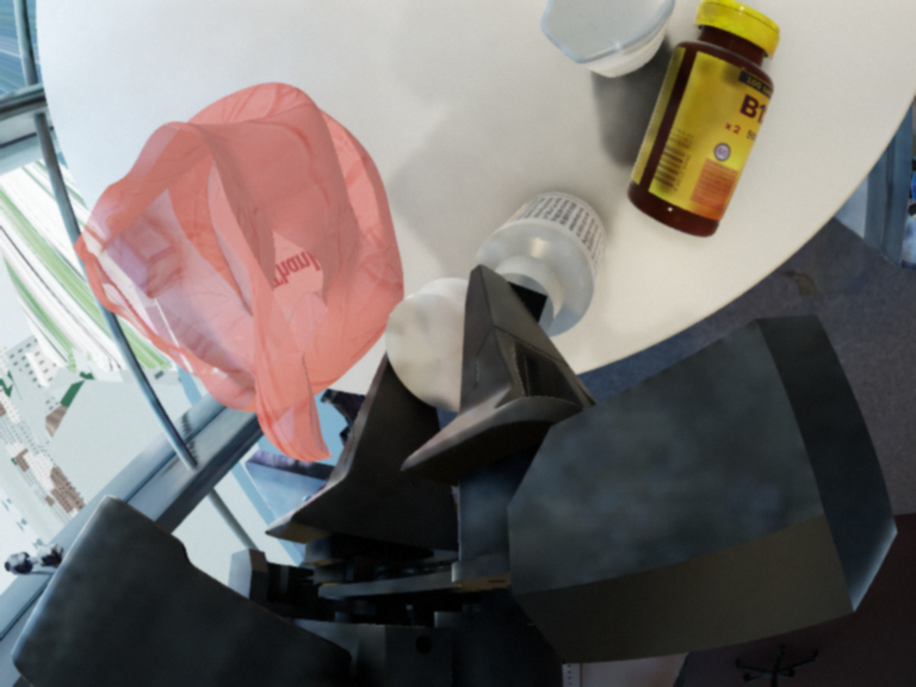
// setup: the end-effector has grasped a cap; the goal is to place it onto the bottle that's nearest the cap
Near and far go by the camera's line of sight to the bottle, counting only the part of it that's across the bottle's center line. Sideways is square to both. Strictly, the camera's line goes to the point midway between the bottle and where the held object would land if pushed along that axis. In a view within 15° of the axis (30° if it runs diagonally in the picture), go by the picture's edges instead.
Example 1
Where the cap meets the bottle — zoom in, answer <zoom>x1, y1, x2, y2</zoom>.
<zoom>380, 160, 630, 410</zoom>
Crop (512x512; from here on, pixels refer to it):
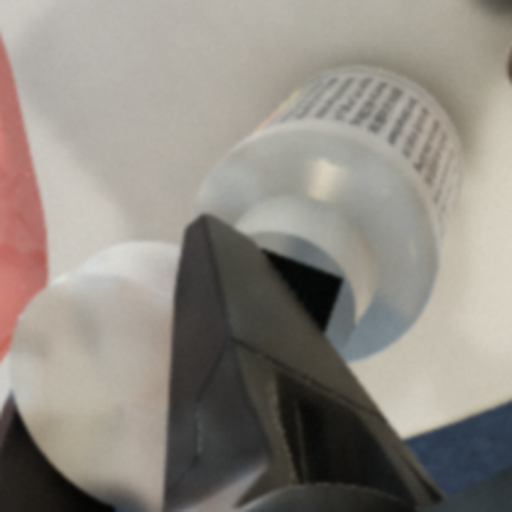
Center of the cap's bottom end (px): (164, 361)
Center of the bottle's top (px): (278, 304)
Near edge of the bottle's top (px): (319, 246)
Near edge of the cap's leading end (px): (224, 269)
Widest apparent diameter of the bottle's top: 159 px
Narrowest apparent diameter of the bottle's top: 134 px
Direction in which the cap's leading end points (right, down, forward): [0.45, -0.42, 0.78]
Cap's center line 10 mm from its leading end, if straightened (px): (140, 394)
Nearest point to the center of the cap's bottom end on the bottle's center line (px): (206, 421)
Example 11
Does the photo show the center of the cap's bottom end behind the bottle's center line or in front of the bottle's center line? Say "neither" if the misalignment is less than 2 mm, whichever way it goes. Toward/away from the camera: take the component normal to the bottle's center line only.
In front
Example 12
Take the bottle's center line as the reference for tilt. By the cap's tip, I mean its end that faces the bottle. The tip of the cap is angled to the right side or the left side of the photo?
It is angled to the right side.
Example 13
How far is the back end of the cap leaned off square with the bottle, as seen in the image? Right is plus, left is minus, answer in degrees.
-6°
